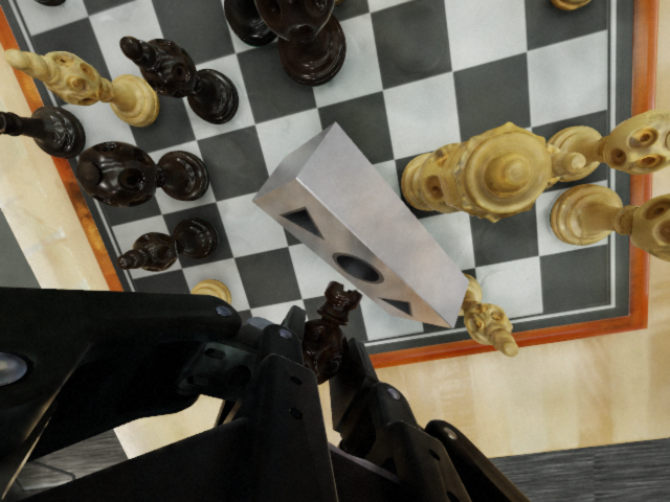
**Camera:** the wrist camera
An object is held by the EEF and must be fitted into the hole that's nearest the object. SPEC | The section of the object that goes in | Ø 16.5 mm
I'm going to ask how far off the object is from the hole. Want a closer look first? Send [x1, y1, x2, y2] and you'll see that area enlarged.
[260, 230, 440, 410]
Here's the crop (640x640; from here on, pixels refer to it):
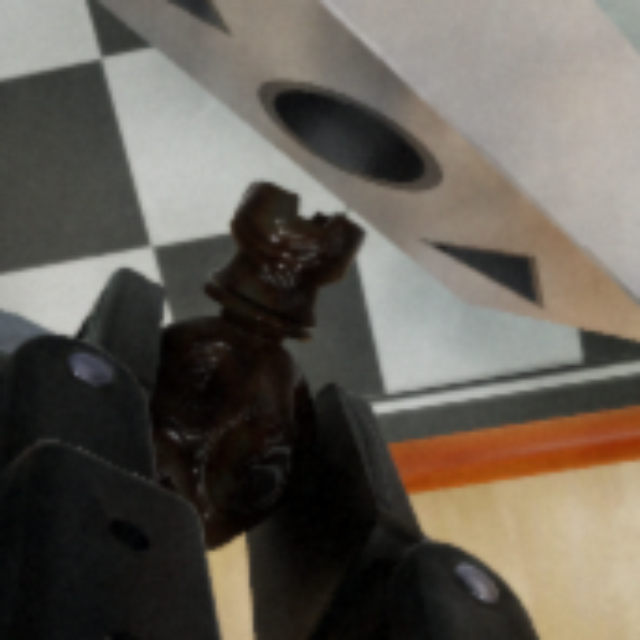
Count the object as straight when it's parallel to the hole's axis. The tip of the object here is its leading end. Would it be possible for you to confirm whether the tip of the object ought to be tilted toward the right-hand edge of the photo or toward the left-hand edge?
It ought to be tilted toward the right-hand edge.
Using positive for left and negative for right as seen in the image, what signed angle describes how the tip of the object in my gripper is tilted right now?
3°
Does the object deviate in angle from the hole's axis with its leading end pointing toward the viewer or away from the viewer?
Toward
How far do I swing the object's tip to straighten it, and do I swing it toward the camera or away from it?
11°, away from the camera
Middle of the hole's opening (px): (347, 137)
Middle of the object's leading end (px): (309, 203)
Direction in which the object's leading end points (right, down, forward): [0.42, -0.89, 0.18]
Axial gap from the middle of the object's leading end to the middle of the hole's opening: 10.8 mm
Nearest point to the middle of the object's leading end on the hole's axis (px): (311, 208)
